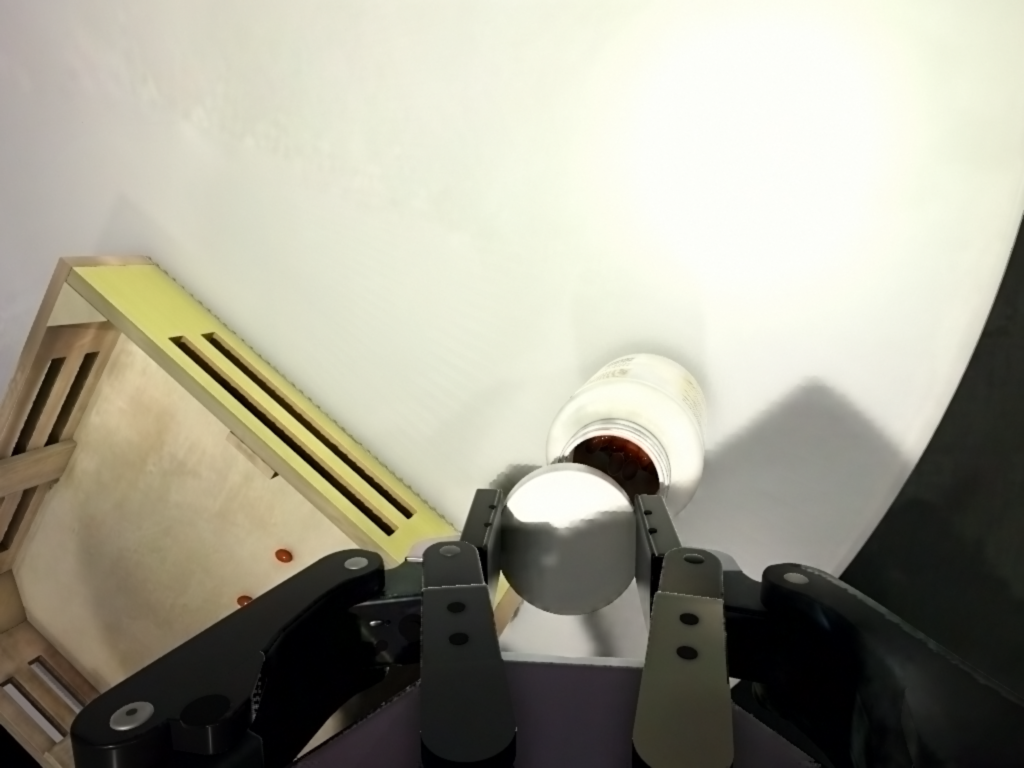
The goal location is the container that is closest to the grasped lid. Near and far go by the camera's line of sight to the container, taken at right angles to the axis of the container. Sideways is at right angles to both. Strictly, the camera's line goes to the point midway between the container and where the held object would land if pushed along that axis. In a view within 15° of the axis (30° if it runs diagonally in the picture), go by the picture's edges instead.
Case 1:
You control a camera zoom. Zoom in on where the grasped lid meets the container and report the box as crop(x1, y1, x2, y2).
crop(470, 400, 760, 690)
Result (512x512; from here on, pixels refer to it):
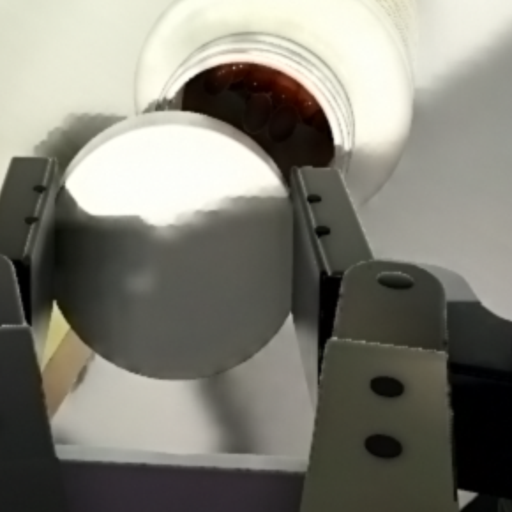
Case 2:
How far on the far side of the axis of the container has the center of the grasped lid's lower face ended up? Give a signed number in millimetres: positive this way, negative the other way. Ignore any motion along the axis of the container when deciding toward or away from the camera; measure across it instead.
7.7
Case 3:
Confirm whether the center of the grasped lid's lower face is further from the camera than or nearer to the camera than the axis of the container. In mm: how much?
7.7 mm further
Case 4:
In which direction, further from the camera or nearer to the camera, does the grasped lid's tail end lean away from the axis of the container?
Nearer
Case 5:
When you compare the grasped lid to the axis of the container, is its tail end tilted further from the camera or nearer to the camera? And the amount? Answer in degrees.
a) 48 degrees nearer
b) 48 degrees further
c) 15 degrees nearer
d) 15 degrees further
c
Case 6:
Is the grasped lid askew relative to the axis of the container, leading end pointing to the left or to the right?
Left
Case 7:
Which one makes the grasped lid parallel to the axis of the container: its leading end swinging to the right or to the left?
Right
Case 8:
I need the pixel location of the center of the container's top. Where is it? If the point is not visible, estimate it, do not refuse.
(245, 145)
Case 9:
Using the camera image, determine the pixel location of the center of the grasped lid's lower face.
(172, 233)
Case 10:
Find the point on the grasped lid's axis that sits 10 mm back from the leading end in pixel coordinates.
(173, 251)
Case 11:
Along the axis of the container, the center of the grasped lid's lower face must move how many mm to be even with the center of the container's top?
28.9 mm
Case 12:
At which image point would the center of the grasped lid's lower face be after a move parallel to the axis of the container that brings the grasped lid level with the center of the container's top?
(208, 168)
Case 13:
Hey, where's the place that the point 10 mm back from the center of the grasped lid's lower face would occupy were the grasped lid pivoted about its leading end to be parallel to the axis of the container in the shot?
(157, 260)
